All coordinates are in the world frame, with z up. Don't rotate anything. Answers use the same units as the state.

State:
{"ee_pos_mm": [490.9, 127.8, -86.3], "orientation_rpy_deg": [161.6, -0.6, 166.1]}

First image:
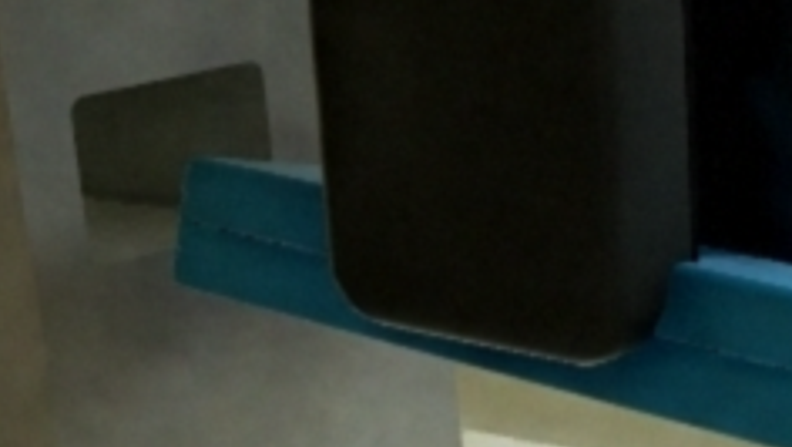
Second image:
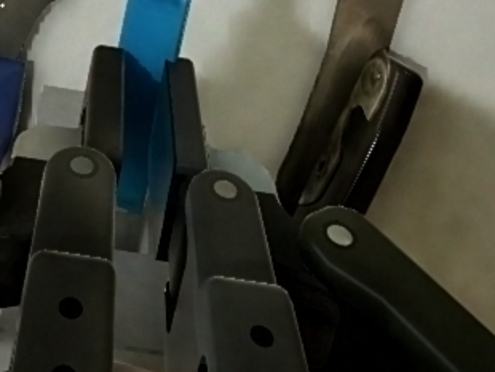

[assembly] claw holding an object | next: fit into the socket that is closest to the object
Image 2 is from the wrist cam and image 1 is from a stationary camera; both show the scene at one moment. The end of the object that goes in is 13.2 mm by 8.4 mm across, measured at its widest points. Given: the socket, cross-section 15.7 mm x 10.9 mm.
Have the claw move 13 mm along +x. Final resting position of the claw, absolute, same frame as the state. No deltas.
[503.9, 127.8, -86.3]

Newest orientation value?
[161.6, -0.6, 166.1]
